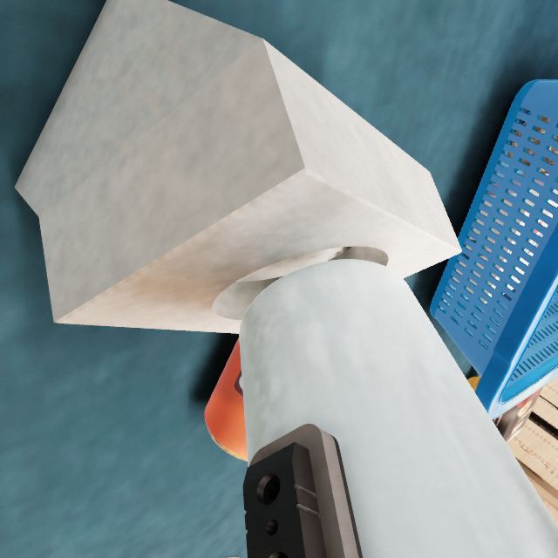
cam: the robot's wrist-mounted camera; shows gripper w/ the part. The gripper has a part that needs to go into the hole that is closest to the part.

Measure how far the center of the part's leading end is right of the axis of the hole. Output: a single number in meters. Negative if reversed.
+0.0049
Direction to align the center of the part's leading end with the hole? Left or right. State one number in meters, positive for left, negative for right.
+0.0049
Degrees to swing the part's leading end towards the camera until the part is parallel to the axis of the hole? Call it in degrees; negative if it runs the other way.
+24
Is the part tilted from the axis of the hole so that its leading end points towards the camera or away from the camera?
Away
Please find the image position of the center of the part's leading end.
(325, 319)
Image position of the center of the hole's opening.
(301, 287)
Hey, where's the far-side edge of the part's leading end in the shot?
(338, 364)
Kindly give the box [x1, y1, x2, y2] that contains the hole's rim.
[212, 246, 387, 319]
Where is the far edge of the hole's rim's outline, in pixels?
(308, 308)
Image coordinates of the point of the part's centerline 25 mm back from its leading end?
(343, 377)
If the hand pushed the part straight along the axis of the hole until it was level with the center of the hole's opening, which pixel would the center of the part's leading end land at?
(314, 283)
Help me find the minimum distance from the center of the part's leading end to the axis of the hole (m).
0.0049
